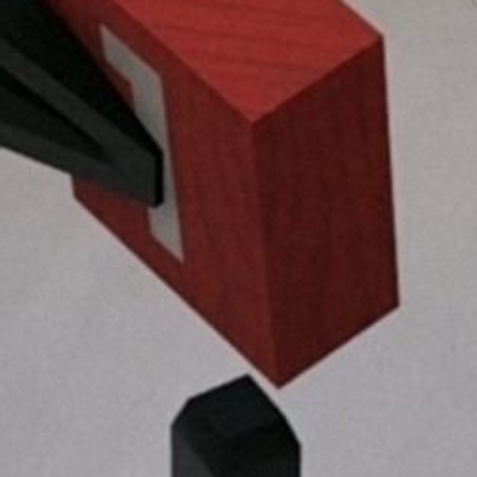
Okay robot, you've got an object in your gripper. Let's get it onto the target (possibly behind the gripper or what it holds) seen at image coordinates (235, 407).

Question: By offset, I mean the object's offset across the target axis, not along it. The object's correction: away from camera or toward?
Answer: Toward the camera.
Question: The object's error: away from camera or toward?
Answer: Away from the camera.
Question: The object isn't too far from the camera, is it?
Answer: Yes, it is.
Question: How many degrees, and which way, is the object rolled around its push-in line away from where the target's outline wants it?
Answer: 13° counterclockwise.
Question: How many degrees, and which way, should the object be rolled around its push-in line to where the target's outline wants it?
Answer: 13° clockwise.
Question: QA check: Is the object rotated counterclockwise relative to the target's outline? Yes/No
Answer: Yes
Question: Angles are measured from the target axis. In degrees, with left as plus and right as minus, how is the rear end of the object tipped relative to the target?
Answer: +4°
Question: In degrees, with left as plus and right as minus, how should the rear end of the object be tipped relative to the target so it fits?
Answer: -4°
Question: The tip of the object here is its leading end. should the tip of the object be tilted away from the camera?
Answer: no
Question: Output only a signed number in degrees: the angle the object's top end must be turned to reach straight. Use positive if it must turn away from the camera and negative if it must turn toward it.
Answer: 8
